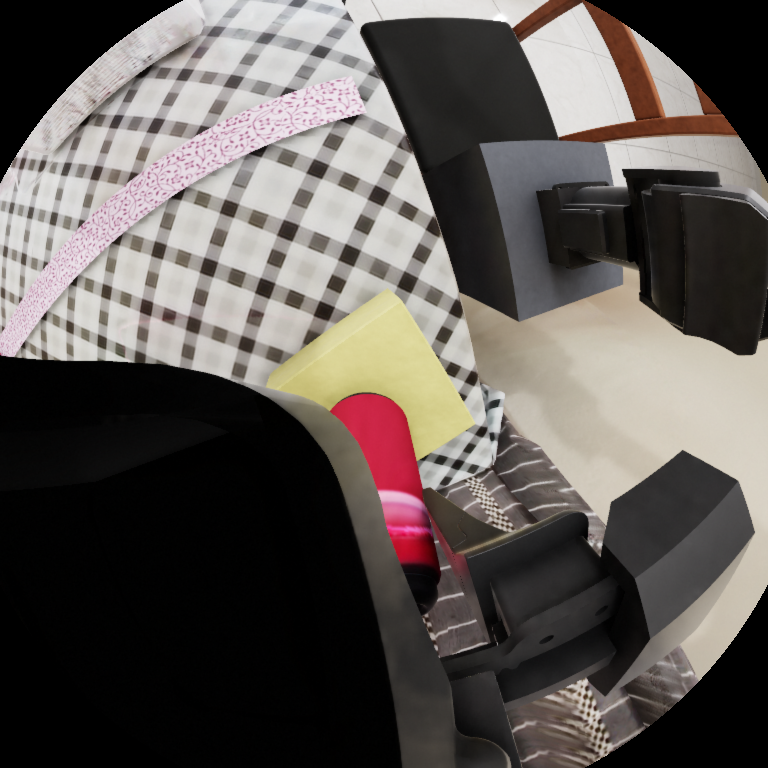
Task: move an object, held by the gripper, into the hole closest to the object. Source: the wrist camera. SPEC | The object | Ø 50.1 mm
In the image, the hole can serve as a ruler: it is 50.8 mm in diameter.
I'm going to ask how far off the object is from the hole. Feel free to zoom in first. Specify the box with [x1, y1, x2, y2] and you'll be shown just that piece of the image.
[280, 320, 440, 480]
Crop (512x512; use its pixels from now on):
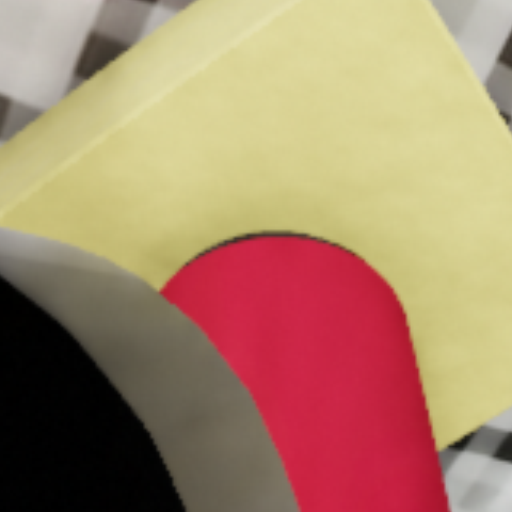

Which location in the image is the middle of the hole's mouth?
(272, 342)

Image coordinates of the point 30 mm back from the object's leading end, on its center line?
(284, 436)

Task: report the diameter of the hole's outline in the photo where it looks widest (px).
253 px

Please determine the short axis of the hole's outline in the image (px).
203 px

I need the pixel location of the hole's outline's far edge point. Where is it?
(292, 434)

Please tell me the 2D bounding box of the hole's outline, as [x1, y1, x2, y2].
[145, 232, 396, 437]

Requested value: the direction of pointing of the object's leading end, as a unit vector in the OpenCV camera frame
[-0.12, -0.47, 0.87]

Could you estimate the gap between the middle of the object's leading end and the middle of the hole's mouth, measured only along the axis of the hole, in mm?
6.8 mm

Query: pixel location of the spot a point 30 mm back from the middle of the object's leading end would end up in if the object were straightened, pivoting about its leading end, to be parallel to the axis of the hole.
(294, 433)

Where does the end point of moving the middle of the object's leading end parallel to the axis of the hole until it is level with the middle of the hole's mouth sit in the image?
(267, 310)

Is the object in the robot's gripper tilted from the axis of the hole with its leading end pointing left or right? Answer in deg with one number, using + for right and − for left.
3

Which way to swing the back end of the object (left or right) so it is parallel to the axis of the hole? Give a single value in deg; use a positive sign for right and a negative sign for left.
3

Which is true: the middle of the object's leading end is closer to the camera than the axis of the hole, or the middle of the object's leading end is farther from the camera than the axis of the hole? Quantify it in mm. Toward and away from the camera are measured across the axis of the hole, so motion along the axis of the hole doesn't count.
closer, 8.0 mm

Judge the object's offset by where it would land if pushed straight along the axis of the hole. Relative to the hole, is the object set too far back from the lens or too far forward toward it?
Too far forward toward the lens, 8.0 mm.
